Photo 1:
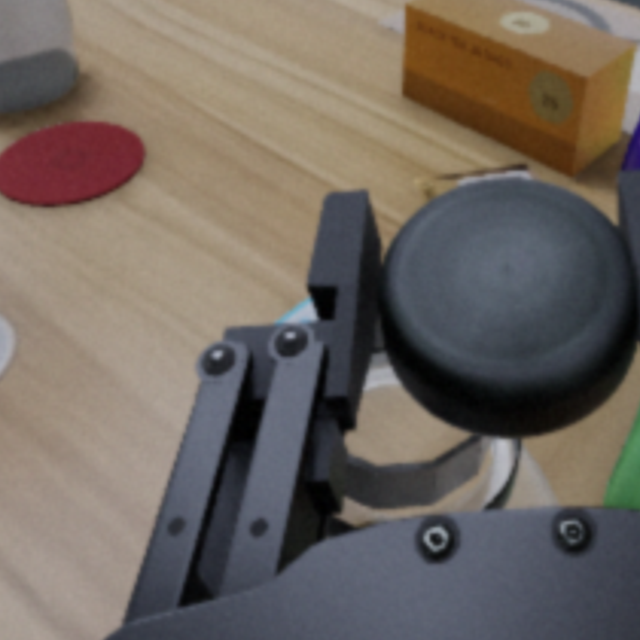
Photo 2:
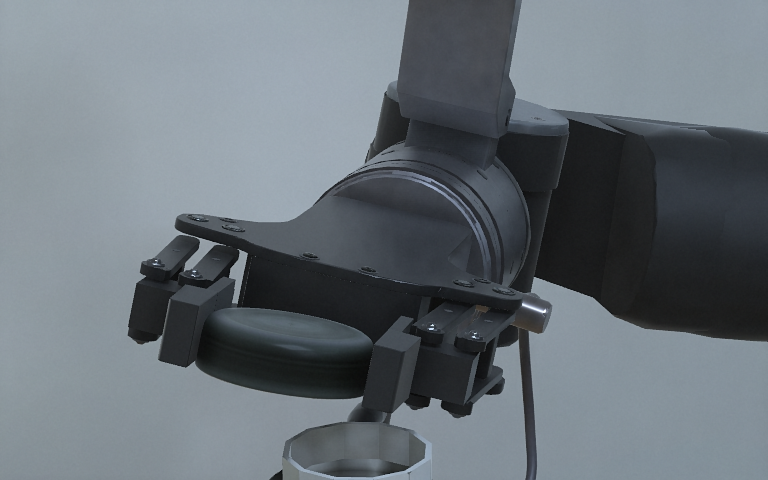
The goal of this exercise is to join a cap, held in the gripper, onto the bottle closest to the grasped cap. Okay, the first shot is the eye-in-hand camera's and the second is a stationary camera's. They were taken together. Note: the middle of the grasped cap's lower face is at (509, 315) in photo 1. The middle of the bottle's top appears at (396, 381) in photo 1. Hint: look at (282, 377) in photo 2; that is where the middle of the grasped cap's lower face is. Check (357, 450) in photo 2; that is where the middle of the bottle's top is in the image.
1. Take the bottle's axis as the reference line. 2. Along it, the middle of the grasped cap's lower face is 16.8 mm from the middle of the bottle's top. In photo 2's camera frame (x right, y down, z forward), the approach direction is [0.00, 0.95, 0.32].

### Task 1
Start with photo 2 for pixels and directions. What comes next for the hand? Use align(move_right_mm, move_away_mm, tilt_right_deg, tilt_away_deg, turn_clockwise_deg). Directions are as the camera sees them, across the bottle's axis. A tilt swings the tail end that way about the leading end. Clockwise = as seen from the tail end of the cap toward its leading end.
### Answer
align(17.4, -4.1, -10, -11, 0)

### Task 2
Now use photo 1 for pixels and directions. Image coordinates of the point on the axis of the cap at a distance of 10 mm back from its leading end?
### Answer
(507, 279)

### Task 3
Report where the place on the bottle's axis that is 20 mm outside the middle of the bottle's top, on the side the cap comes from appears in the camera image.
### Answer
(400, 294)

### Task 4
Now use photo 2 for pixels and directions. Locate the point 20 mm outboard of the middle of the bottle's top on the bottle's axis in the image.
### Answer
(357, 370)

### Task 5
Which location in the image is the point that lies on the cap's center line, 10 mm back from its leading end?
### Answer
(289, 336)

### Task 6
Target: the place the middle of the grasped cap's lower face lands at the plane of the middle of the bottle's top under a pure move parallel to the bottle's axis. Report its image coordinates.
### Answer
(283, 444)

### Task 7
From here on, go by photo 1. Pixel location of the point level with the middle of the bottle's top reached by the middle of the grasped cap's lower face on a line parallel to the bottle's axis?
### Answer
(500, 387)

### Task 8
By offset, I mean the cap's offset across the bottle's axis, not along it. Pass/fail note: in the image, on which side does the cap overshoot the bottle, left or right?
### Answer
Right

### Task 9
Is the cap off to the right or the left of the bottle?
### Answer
It's off to the right.
